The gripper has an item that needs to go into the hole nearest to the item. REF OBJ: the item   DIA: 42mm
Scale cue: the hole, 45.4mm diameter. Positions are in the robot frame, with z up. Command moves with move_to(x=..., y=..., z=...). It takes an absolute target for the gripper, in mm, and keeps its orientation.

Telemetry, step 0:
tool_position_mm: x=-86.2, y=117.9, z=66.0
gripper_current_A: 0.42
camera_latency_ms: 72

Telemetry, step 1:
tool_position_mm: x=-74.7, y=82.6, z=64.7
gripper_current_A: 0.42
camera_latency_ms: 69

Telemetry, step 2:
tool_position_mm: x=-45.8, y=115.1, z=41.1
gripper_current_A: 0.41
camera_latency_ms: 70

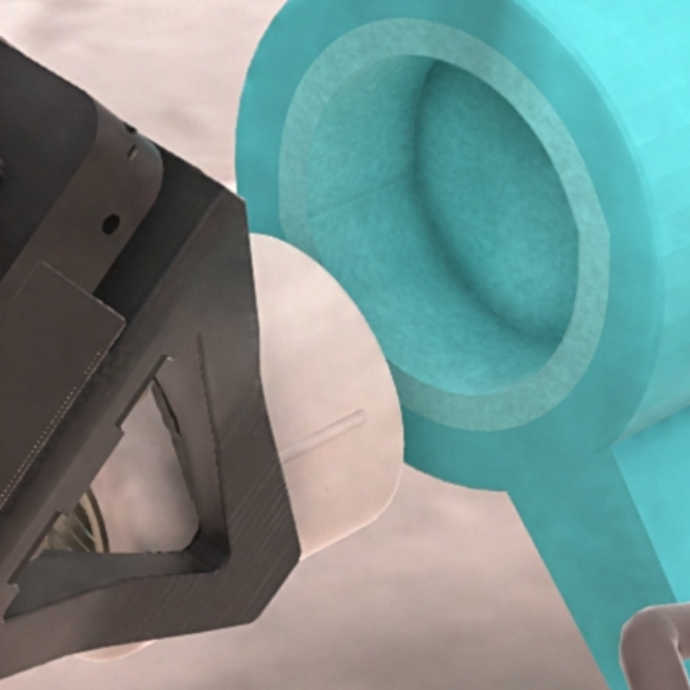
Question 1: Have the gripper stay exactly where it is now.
move_to(x=-45.8, y=115.1, z=41.1)

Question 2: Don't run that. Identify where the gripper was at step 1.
x=-74.7, y=82.6, z=64.7

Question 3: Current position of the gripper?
x=-45.8, y=115.1, z=41.1
